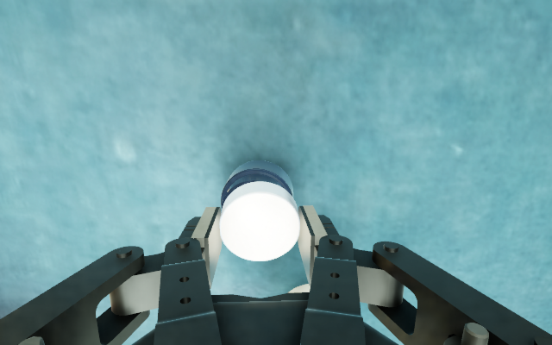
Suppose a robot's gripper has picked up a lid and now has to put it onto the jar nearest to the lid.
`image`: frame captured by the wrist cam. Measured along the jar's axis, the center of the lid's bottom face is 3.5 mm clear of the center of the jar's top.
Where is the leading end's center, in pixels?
(260, 216)

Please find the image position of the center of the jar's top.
(254, 212)

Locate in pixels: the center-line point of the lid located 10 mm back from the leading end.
(260, 226)

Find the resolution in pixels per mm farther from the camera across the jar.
1.7

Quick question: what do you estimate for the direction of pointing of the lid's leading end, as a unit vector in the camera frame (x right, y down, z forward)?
[-0.05, -0.39, 0.92]

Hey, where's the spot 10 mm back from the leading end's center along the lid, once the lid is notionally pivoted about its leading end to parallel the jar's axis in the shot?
(258, 224)

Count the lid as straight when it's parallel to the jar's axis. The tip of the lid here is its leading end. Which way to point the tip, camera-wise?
Away from the camera.

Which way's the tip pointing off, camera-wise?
Toward the camera.

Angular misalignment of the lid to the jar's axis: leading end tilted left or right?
left

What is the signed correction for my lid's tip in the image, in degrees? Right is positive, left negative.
6.4°
